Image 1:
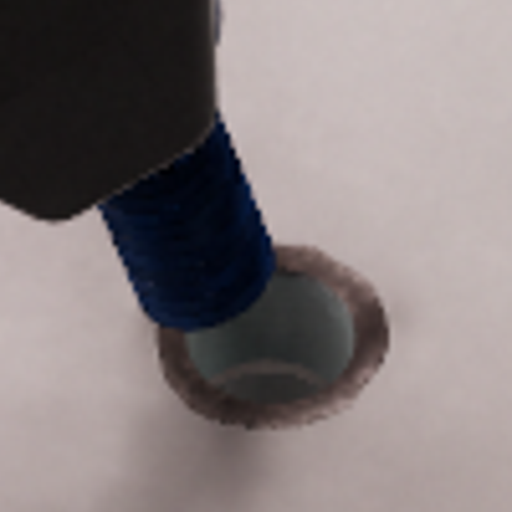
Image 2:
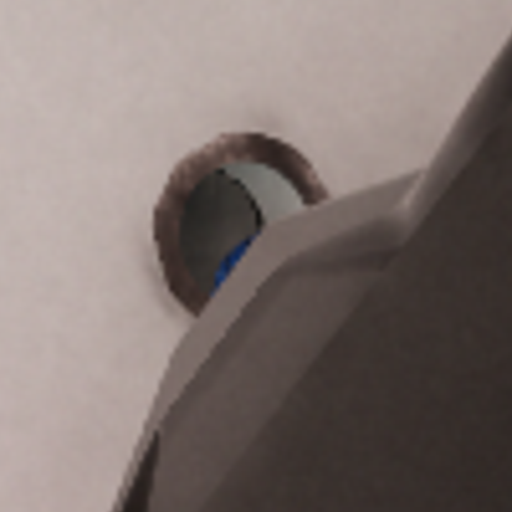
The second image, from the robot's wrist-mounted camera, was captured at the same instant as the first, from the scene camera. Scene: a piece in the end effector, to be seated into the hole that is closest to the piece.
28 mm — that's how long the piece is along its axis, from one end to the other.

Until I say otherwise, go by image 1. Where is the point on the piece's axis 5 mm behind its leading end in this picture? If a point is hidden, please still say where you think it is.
(183, 219)

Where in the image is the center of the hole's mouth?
(270, 335)

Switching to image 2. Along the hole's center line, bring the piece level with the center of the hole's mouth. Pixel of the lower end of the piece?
(236, 290)

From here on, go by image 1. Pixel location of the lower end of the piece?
(206, 276)

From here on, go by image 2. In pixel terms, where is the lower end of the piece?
(273, 290)

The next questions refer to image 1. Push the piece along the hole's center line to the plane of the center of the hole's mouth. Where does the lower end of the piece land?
(205, 345)

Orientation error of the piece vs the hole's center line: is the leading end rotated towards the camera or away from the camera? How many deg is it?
Towards, 3.2 degrees

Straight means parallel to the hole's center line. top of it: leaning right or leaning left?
left

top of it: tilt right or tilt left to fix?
right

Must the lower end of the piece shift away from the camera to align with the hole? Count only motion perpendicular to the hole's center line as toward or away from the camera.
Yes

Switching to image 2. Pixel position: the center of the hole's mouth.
(247, 234)

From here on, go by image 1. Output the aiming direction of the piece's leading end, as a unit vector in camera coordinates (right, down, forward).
[0.30, 0.62, 0.72]

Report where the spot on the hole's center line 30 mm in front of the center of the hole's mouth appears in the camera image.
(279, 0)
